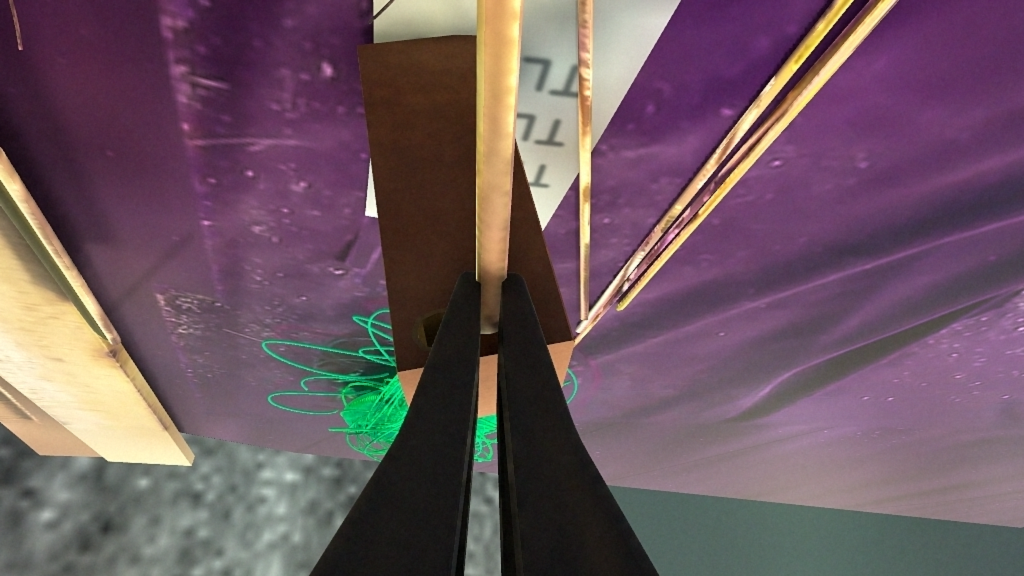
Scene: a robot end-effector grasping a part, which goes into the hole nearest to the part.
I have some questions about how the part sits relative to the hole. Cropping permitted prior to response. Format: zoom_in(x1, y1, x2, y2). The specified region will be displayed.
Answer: zoom_in(390, 220, 600, 430)
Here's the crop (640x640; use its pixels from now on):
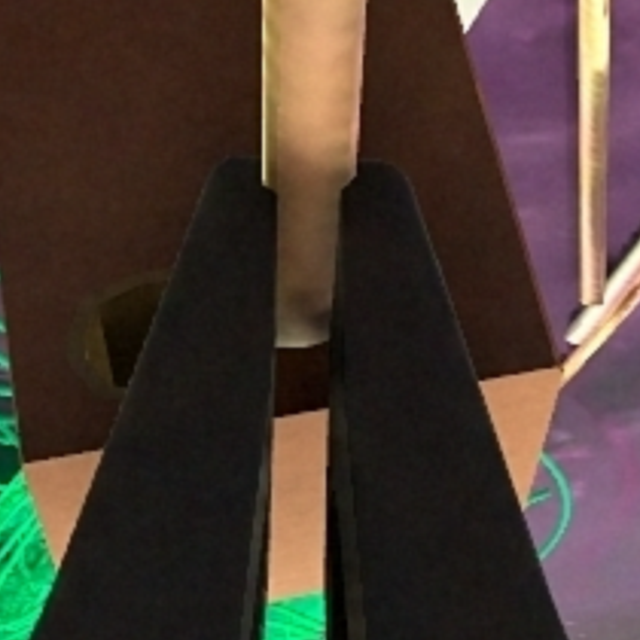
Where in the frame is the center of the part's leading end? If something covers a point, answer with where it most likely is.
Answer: (304, 326)
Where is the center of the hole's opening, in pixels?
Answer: (164, 334)
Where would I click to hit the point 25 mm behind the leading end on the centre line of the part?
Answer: (311, 92)
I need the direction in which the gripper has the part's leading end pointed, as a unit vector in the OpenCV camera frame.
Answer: [-0.05, 0.50, 0.87]
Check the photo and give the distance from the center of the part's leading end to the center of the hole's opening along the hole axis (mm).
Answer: 3.7 mm
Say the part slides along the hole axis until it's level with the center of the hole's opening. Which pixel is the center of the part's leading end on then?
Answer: (304, 353)
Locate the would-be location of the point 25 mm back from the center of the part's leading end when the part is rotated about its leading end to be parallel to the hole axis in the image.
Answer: (304, 87)
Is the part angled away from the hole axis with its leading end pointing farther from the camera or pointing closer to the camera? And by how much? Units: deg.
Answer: Farther, 1°
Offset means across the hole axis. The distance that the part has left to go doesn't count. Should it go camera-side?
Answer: No.
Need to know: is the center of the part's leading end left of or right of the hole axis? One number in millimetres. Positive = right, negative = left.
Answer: +8.4
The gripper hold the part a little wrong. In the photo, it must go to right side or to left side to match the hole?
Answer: Left side
